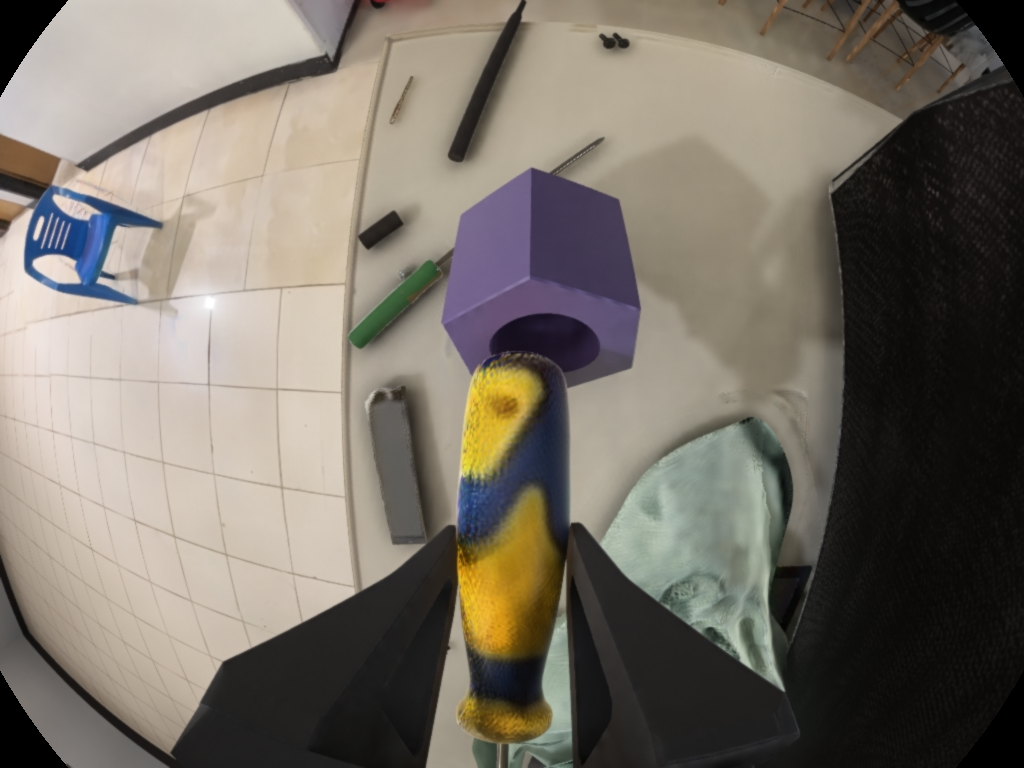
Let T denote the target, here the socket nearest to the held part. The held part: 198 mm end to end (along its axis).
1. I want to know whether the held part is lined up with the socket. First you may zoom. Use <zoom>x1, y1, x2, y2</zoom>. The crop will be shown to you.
<zoom>210, 228, 750, 768</zoom>
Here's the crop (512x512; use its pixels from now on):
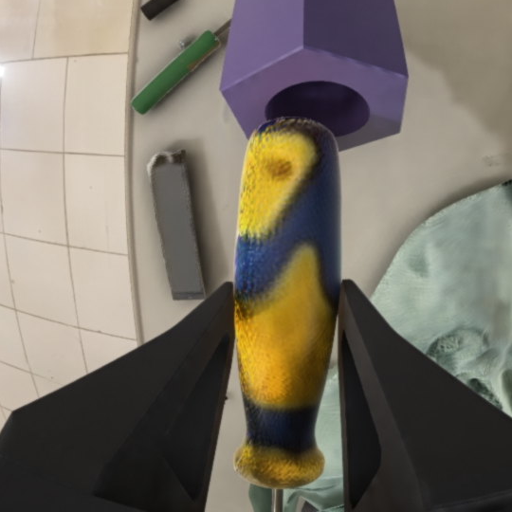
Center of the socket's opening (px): (317, 113)
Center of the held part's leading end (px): (293, 127)
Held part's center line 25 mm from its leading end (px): (290, 205)
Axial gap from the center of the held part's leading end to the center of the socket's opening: 0.0027 m
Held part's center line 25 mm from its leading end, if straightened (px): (290, 203)
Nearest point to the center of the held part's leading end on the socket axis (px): (317, 121)
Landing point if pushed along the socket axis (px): (293, 119)

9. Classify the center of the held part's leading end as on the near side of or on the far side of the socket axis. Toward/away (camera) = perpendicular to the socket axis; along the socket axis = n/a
Far side

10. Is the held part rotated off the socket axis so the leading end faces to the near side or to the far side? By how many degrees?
7° to the near side

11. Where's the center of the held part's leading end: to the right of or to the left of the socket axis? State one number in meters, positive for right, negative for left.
-0.0075

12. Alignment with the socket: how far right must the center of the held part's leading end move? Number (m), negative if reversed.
0.0075
